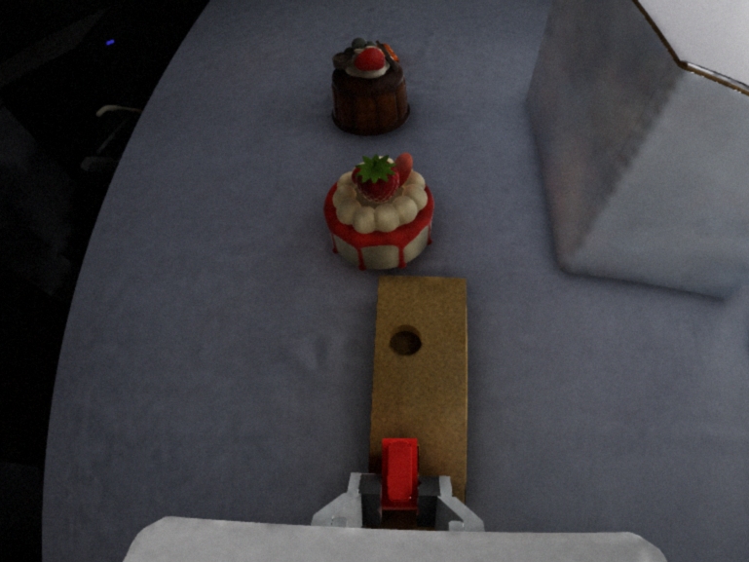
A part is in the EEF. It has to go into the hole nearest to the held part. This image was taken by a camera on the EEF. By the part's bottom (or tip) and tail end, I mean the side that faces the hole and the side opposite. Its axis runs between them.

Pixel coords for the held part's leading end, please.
[399, 476]
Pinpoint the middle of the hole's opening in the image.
[400, 476]
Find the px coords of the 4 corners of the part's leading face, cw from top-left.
[383, 443], [416, 443], [417, 509], [382, 509]
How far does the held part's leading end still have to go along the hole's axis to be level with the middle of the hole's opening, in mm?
Unclear from nearly end-on: probably 4 to 27 mm. A side view would settle it.
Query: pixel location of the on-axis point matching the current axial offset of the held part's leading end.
[400, 475]
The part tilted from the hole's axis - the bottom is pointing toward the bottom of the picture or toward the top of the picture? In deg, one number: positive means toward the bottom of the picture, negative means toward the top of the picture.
5.8
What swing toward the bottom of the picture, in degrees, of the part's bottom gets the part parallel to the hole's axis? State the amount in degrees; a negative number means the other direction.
-5.8
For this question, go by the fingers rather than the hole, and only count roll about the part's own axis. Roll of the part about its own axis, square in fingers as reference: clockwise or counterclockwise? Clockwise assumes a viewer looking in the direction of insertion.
counterclockwise
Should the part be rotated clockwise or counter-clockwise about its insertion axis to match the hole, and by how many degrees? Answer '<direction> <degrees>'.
clockwise 1.9
